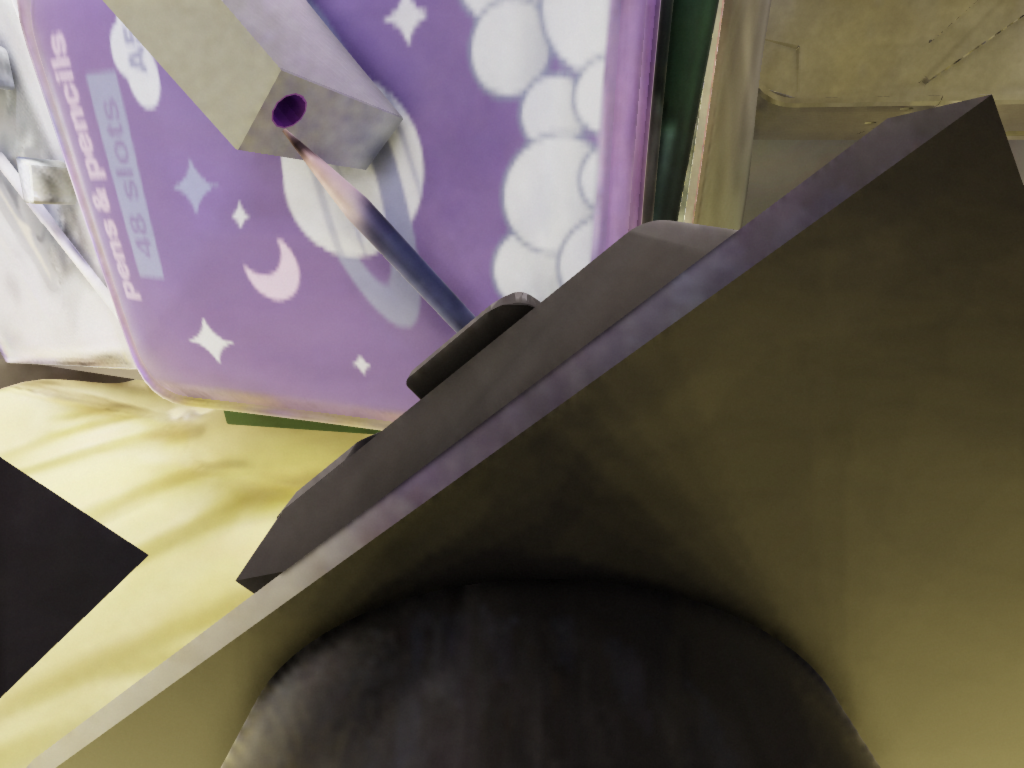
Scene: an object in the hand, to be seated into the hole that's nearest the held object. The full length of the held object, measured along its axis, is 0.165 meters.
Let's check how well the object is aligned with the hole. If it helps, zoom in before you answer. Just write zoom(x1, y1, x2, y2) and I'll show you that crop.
zoom(240, 60, 400, 220)
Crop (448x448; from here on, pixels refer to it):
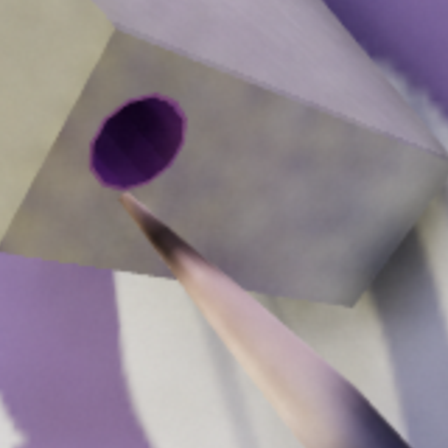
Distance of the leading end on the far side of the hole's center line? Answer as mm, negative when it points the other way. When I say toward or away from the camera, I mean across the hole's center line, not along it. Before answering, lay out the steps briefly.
Leading end at (123, 196), hole at (138, 143)
Gap along the axis ≈ 1.9 mm
Pushed straight in, it lands at (106, 177)
Its miss has a component of 4.1 px to the far side
Scale that way ≈ 8.65 px/mm
Offset = 4.1 / 8.65 = 0.5 mm
Final answer: 0.5
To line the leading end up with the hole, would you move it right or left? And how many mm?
Right, 3.8 mm
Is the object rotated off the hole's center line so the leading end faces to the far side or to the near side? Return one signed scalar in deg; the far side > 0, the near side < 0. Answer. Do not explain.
-14
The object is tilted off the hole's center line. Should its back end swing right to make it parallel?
No
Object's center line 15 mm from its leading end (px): (266, 349)
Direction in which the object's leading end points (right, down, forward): [-0.65, -0.68, -0.35]
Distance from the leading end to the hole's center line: 3.9 mm
